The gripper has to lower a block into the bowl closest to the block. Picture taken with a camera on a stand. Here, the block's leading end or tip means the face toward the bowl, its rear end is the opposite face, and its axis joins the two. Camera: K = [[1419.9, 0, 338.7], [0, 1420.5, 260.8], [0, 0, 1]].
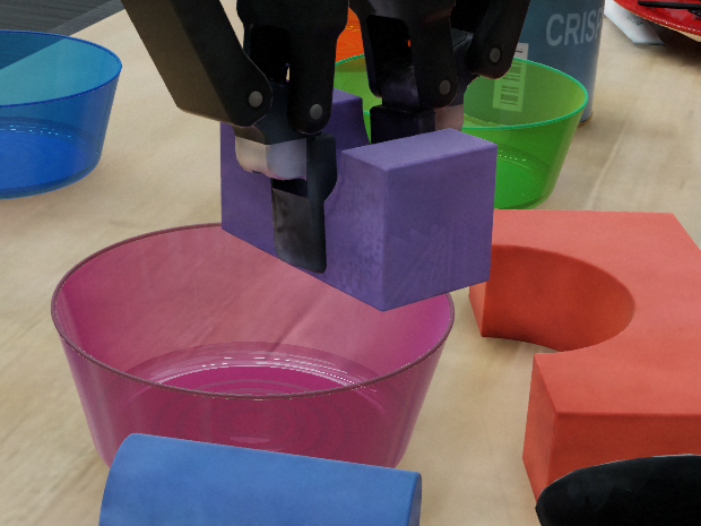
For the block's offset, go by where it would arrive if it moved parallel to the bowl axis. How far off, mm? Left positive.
-27 mm
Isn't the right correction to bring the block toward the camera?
No
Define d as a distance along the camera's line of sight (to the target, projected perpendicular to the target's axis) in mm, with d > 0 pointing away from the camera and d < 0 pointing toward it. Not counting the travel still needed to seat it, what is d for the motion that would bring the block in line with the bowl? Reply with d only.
19
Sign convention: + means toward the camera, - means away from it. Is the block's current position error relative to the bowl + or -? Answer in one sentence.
The error is +.
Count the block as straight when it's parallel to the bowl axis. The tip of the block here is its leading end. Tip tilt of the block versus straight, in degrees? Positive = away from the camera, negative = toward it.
-2°
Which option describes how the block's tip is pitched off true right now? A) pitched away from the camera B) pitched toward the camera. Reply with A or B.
B
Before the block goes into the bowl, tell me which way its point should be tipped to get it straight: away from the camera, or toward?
Away
